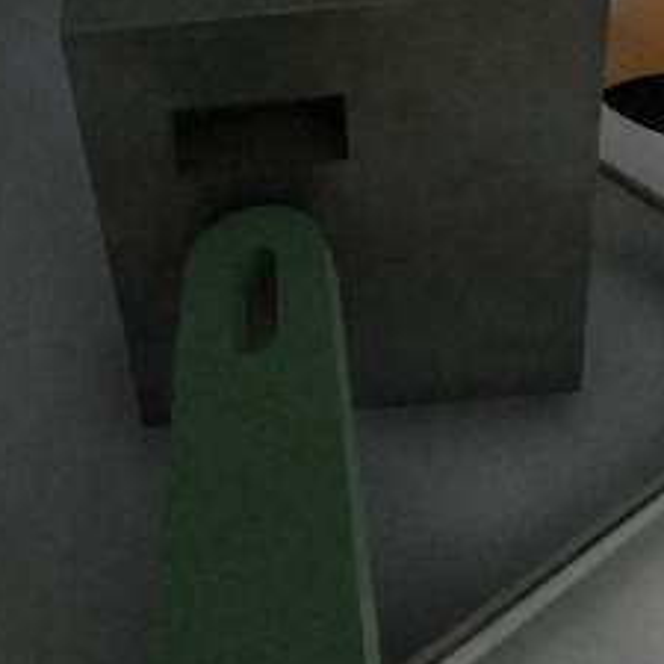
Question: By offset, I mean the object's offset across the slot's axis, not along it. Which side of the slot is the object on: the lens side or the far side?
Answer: the far side

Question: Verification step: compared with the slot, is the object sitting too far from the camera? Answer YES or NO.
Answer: YES

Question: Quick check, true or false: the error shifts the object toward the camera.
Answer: False

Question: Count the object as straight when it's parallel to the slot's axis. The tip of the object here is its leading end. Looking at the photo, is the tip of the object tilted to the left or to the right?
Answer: To the right.

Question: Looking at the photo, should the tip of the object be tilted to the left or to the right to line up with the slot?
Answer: To the left.

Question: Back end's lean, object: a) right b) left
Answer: b

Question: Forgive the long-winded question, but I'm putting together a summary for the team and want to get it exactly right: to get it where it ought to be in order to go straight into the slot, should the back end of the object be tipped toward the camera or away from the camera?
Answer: Toward

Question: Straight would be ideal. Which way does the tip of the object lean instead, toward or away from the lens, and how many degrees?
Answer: Toward the lens, 5°

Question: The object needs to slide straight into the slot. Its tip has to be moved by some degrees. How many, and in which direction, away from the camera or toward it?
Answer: 5 degrees, away from the camera.

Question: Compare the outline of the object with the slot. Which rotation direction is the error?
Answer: Counterclockwise
